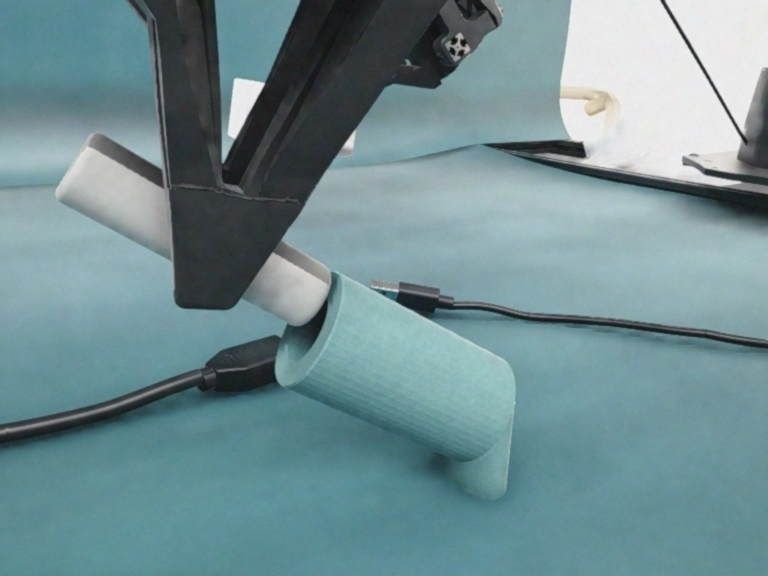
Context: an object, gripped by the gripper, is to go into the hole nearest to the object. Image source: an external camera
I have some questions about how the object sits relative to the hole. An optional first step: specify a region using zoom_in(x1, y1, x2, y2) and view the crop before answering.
zoom_in(70, 110, 440, 480)
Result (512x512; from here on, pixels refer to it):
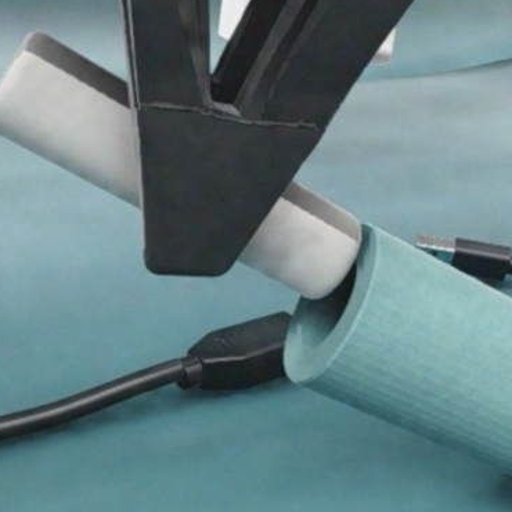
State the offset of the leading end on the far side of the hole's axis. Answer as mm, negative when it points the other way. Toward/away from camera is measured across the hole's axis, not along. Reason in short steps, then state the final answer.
Leading end at (337,261), hole at (328,300)
Gap along the axis ≈ 1.3 mm
Pushed straight in, it lands at (344,264)
Its miss has a component of 2.2 px away from the camera
Scale that way ≈ 2.02 px/mm
Offset = 2.2 / 2.02 = 1.1 mm
So: 1.1
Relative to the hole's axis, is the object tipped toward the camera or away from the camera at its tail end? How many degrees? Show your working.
If it were straight, the object would be seen about 70° from end-on
It's seen about 69° from end-on
Its tail end leans 70 - 69 = 1° toward the camera, so its leading end points away from the camera
So: Toward, 1°
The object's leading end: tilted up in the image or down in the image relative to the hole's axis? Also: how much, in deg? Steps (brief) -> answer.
Leading end at (337,261)
50 mm back along its center line: (61,105)
If it were straight, that would be at (53,119)
The difference has a component of 15.5 px up in the image
At about 6.76 px/mm, that's 15.5 / 6.76 = 2.3 mm
Its tail end leans asin(2.3 / 50) = 3° that way, so its leading end points down in the image
So: Down, 3°
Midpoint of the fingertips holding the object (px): (201,227)
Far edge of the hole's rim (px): (313,292)
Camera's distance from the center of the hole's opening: 16.1 cm
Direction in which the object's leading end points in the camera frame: [0.77, 0.46, 0.44]
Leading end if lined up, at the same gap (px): (321,297)
